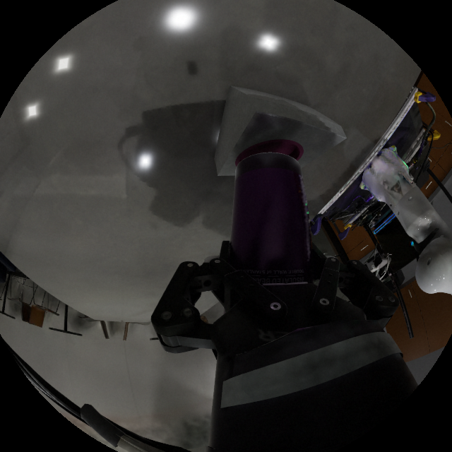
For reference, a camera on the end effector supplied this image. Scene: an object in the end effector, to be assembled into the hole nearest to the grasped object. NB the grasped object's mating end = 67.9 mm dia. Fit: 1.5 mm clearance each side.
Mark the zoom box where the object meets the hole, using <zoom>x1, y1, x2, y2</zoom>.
<zoom>140, 20, 410, 290</zoom>
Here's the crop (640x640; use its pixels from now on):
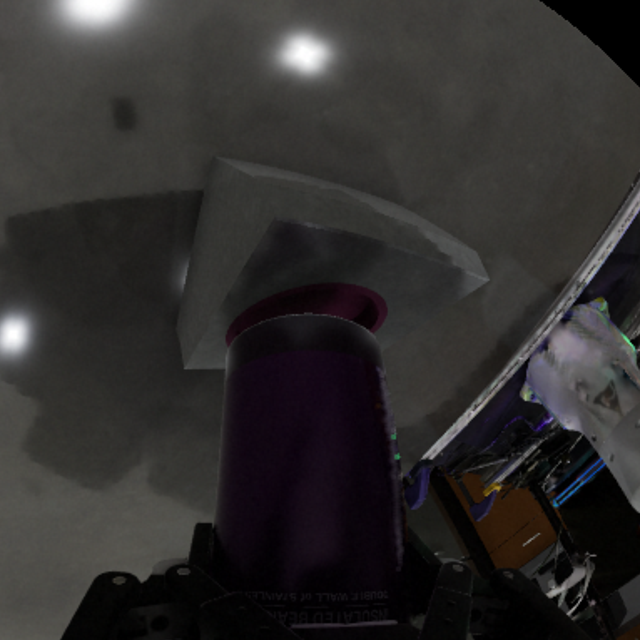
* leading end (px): (304, 355)
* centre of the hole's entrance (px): (307, 329)
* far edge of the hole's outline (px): (314, 356)
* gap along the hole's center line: 18.9 mm
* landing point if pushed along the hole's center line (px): (294, 318)
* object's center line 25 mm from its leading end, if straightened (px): (316, 409)
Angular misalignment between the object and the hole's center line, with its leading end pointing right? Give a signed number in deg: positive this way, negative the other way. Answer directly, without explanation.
8
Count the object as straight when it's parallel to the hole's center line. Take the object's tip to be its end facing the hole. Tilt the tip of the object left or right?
Left
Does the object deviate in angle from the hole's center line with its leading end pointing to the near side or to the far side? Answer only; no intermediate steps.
far side
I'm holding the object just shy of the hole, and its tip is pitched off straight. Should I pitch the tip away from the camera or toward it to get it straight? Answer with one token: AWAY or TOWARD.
TOWARD
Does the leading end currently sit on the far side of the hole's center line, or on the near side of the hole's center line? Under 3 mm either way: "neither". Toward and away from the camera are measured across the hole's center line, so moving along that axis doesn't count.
near side
